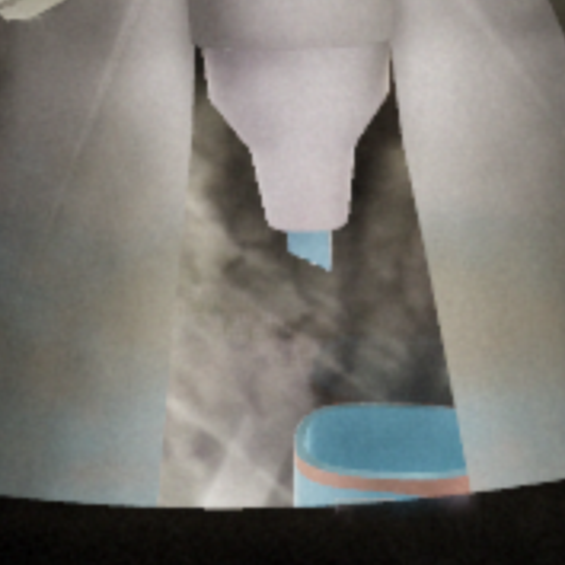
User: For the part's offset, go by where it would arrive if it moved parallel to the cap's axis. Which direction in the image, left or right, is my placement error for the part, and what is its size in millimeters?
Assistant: Left, 9.0 mm
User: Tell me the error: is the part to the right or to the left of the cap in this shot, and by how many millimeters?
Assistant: To the left, 9.0 millimeters
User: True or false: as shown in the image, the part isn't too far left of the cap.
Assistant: False
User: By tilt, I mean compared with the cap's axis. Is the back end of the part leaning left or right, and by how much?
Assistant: Left, 4°
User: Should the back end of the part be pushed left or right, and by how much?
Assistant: Right, 4°
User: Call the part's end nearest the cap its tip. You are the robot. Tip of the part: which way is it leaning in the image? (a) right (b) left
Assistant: a
